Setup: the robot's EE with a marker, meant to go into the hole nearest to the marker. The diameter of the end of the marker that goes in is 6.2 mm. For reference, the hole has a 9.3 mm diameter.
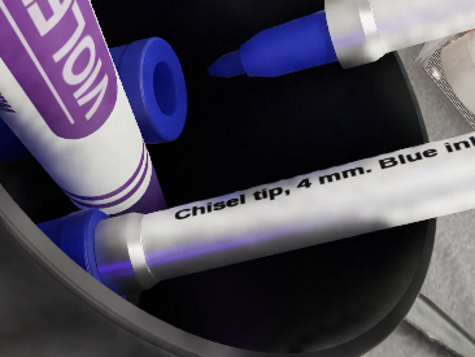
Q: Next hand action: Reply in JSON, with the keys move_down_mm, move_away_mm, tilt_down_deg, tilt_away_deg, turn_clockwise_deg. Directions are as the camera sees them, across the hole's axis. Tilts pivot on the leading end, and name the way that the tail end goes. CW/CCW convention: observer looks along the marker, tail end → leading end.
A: {"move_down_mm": 1.8, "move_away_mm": -2.2, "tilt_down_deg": 6, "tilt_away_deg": -1, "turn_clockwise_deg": 0}
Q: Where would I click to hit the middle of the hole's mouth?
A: [165, 88]
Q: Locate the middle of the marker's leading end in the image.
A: [209, 71]
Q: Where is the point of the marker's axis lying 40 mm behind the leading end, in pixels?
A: [443, 3]
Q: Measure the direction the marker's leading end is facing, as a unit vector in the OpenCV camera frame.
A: [-0.89, 0.24, 0.39]
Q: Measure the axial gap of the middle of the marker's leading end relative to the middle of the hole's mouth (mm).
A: 8.1 mm
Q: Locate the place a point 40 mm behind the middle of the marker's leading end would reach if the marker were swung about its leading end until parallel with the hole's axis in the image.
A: [449, 28]
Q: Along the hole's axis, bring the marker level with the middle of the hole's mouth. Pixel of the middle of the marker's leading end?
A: [168, 78]
